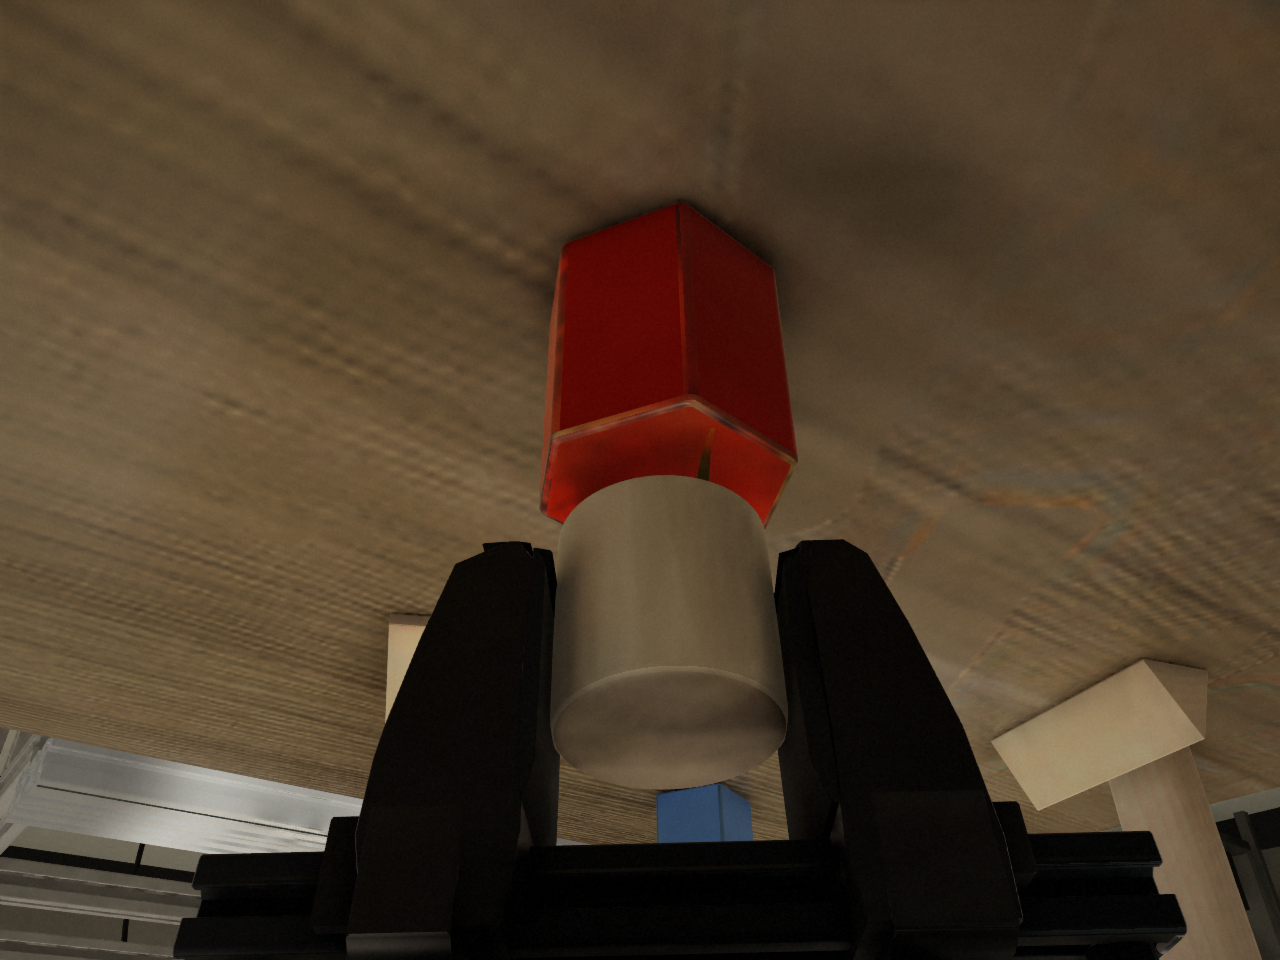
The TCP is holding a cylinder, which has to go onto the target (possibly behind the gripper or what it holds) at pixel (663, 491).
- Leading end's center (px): [662, 544]
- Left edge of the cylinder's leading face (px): [558, 547]
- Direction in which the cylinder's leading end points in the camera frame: [-0.01, -0.73, 0.68]
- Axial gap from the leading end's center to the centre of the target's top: 0.0119 m
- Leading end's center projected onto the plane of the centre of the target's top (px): [660, 475]
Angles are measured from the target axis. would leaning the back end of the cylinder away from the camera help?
yes
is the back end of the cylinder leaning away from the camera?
no
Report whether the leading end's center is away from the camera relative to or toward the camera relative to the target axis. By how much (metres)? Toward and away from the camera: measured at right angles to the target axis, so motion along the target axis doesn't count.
Toward, 0.0042 m
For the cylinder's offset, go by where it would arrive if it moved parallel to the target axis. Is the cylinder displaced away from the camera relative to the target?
No
